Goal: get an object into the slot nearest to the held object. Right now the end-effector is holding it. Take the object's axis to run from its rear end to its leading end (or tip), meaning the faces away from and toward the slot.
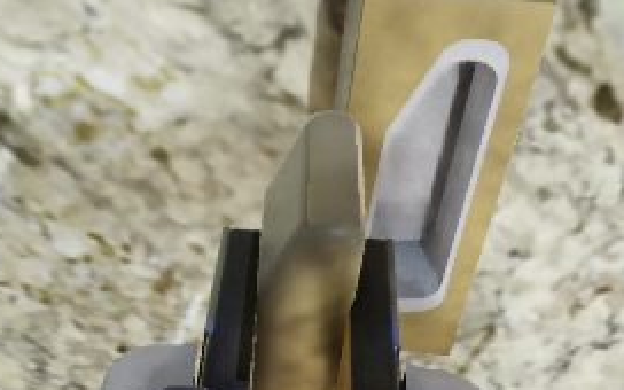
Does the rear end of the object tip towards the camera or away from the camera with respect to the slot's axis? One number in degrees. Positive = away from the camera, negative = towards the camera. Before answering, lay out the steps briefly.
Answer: If it were straight, the object would be seen about 43° from end-on
It's seen about 44° from end-on
Its rear end leans 44 - 43 = 1° away from the camera, so its leading end points towards the camera
Answer: 1
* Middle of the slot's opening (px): (421, 193)
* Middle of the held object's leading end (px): (299, 232)
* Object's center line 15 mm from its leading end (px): (296, 297)
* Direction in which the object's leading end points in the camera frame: [0.07, -0.66, 0.74]
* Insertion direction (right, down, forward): [0.07, -0.66, 0.75]
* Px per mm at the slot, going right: 5.7
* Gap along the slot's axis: 10.2 mm
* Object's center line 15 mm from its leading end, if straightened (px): (296, 297)
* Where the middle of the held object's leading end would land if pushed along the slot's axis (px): (302, 193)
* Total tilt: 1°
